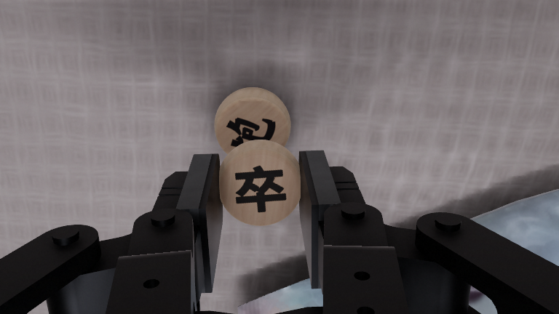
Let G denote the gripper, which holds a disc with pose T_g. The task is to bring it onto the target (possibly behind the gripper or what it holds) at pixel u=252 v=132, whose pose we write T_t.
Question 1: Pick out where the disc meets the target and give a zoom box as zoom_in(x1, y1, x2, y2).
zoom_in(140, 30, 350, 240)
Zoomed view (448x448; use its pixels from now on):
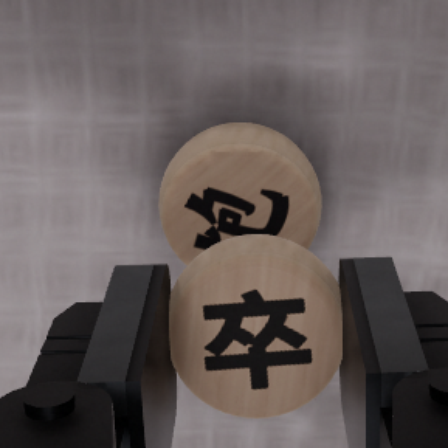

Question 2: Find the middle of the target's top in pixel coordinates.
(239, 219)

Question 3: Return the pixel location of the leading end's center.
(256, 312)

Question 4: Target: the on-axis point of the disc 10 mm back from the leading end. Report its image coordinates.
(256, 338)

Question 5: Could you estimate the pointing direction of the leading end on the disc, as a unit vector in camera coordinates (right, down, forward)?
[-0.03, -0.31, 0.95]

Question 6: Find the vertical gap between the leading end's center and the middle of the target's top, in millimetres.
16.0 mm

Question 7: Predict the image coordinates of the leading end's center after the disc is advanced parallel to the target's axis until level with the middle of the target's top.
(257, 258)

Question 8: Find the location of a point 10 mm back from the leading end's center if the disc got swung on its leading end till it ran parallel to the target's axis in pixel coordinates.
(255, 350)

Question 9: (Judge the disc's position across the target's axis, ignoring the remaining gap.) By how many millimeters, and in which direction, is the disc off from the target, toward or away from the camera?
6.4 mm away from the camera

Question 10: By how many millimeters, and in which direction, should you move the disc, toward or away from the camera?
6.4 mm toward the camera

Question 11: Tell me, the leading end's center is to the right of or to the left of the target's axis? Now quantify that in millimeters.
Right, 3.0 mm

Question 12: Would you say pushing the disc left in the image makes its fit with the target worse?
No

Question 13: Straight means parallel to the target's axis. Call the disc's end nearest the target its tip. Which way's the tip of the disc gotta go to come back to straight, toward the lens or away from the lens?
Toward
